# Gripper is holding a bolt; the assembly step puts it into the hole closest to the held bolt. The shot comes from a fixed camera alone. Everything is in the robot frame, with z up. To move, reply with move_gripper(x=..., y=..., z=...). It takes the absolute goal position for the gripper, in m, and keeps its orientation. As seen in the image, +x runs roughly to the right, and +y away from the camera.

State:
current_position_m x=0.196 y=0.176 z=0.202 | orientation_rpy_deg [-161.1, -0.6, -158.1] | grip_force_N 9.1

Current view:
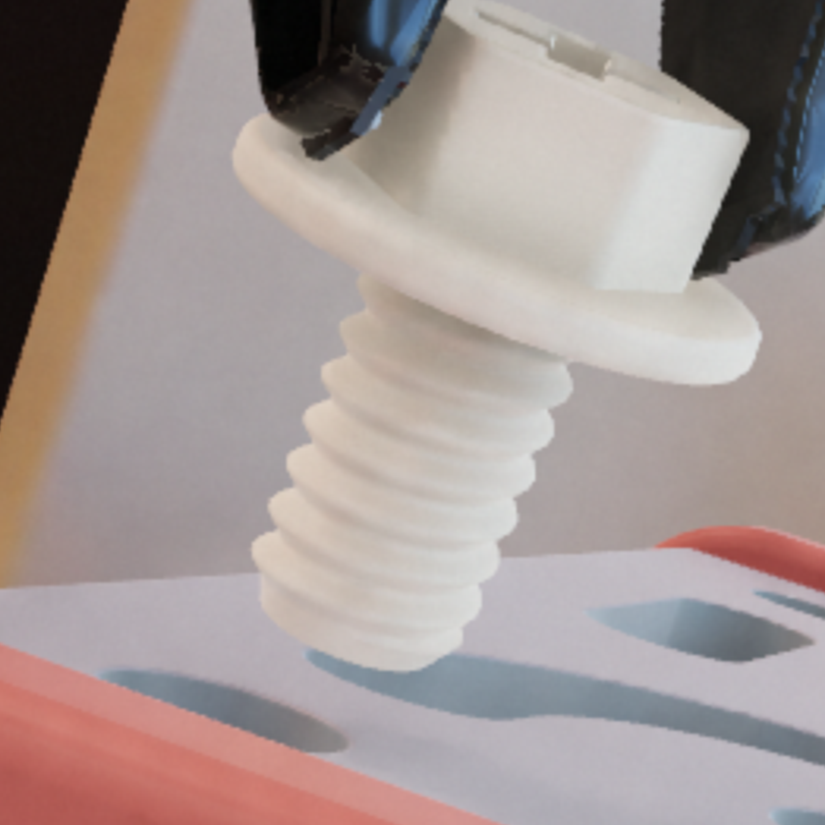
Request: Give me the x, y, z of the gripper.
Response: x=0.196 y=0.176 z=0.202

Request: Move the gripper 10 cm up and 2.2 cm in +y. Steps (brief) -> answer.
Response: Now at x=0.196 y=0.176 z=0.202
Move by x=0.000 y=0.022 z=0.100
x: 0.196 + 0.000 = 0.196
y: 0.176 + 0.022 = 0.198
z: 0.202 + 0.100 = 0.302
Final answer: move_gripper(x=0.196, y=0.198, z=0.302)
